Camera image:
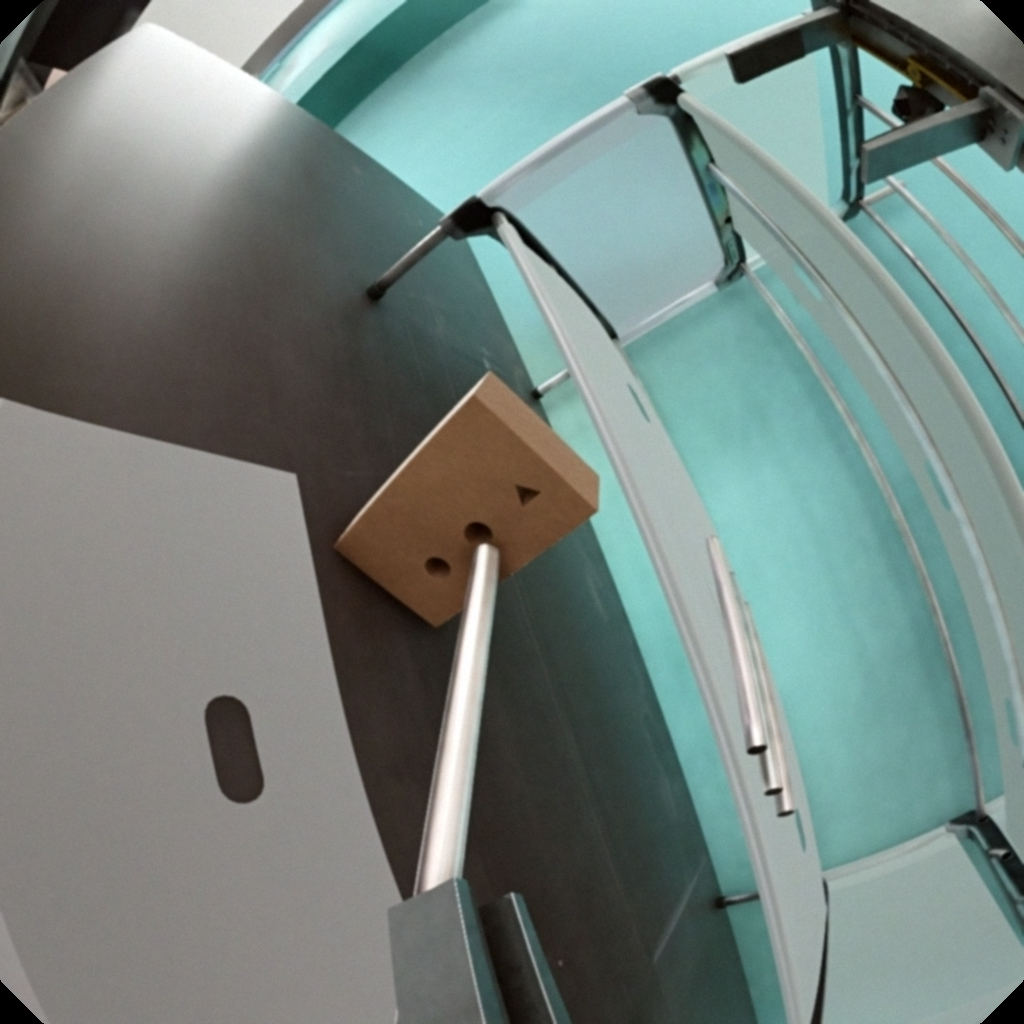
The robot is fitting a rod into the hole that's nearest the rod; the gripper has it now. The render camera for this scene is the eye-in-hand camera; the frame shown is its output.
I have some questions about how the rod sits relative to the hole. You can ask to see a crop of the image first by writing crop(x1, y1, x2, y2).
crop(430, 490, 570, 630)
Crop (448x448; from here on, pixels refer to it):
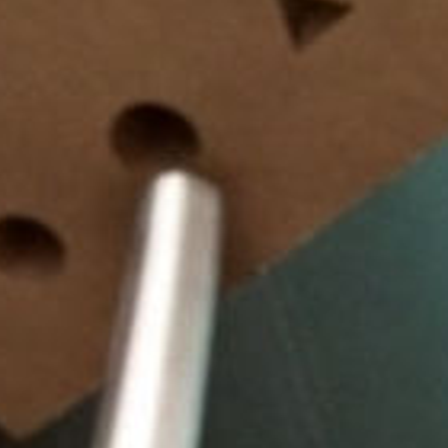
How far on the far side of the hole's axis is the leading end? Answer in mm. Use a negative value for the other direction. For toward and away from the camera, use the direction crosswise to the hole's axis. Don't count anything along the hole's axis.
+6
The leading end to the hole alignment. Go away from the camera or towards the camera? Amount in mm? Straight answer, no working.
6 mm towards
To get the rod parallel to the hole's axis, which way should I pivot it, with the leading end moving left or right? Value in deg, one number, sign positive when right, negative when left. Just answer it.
+7
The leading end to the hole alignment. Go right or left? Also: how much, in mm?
7 mm left
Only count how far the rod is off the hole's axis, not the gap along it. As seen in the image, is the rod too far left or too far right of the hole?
Too far right
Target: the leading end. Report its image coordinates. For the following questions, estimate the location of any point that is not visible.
(182, 207)
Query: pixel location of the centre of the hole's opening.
(154, 141)
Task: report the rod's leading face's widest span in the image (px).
85
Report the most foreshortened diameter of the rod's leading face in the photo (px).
63
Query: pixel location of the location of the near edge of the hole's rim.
(167, 105)
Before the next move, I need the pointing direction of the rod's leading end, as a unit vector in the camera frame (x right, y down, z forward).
[0.06, -0.58, 0.81]
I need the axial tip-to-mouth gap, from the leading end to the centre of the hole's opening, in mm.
4
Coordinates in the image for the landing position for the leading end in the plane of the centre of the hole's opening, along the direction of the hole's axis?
(187, 191)
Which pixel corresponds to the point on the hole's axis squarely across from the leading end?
(148, 157)
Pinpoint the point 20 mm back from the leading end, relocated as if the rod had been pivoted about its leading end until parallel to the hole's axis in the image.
(149, 304)
